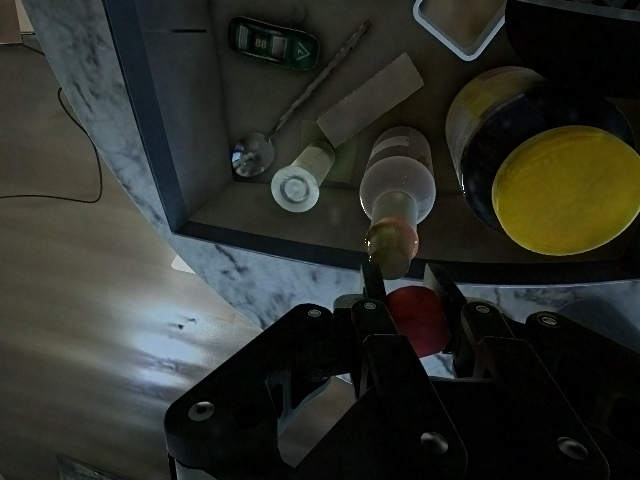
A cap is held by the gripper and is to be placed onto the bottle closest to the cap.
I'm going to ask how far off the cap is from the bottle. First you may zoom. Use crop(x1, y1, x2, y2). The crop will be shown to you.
crop(320, 190, 480, 350)
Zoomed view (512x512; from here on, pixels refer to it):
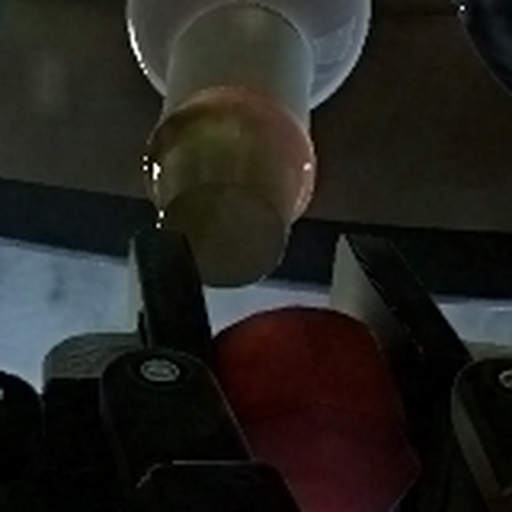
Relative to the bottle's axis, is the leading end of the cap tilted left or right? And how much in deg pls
left, 10 degrees
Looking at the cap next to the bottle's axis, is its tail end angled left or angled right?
right
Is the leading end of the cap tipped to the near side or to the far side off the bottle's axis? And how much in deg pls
near side, 8 degrees
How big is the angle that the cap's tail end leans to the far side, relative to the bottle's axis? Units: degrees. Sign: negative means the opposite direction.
8
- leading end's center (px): (290, 377)
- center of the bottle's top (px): (221, 236)
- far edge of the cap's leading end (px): (281, 442)
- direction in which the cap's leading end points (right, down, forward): [0.03, -0.60, 0.80]
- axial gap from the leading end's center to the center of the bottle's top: 29.6 mm
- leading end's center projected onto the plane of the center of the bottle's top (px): (292, 244)
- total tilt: 13 degrees
